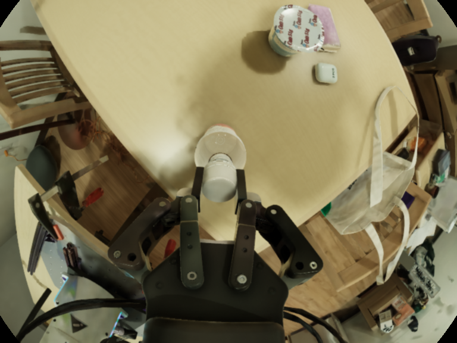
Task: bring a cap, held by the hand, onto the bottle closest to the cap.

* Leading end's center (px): x=220, y=173
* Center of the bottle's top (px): x=220, y=170
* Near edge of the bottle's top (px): x=220, y=158
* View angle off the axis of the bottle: 18°
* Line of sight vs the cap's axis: 39°
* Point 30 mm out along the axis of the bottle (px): x=220, y=182
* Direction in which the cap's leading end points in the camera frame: [0.00, -0.62, 0.78]
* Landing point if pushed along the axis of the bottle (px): x=220, y=171

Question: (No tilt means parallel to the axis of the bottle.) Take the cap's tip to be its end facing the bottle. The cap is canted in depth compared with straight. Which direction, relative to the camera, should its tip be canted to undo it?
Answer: Away from the camera

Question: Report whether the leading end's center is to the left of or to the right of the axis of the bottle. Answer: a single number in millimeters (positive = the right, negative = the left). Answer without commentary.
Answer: -0.3
